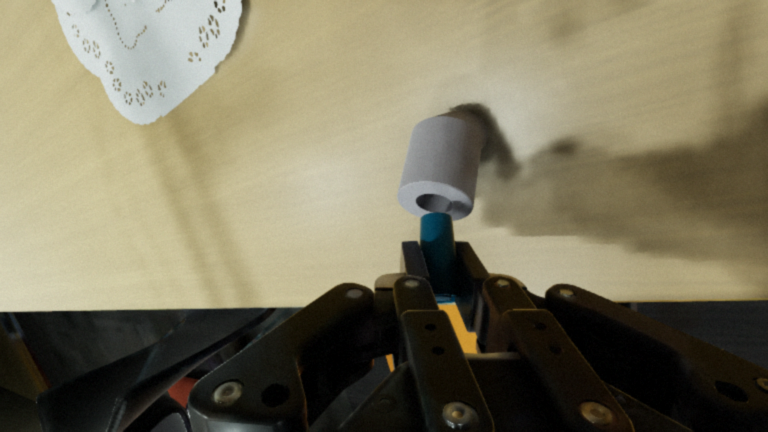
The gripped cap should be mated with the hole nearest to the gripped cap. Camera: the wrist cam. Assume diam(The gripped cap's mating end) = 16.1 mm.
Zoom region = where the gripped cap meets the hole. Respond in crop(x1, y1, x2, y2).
crop(340, 140, 520, 320)
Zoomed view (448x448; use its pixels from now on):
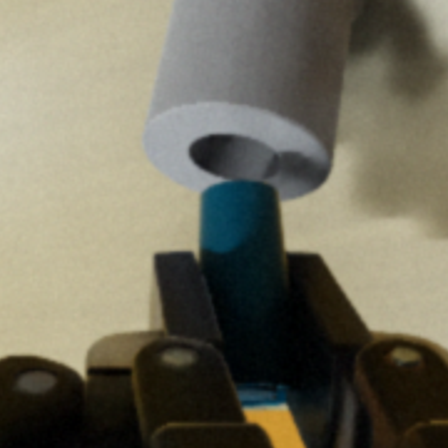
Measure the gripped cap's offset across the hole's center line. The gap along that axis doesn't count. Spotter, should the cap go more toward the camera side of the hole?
No
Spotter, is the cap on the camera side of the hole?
Yes
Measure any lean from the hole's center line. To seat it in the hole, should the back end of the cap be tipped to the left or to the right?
left
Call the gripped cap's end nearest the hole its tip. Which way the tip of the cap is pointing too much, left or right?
It points too much to the left.
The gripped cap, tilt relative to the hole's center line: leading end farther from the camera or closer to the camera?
closer
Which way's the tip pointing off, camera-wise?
Toward the camera.
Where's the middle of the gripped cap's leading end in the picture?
[239, 194]
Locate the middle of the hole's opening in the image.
[234, 158]
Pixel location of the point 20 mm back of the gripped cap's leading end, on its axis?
[243, 304]
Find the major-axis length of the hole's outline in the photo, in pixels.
94
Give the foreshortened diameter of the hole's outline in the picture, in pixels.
46
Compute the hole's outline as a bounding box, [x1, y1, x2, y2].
[188, 133, 281, 181]
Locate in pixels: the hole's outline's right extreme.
[281, 166]
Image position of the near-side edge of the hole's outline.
[238, 134]
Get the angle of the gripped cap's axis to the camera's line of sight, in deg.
67
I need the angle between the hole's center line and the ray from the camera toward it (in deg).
61
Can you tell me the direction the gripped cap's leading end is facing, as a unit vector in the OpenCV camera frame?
[0.02, -0.92, 0.40]
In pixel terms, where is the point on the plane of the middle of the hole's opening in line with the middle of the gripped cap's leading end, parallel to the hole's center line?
[247, 150]
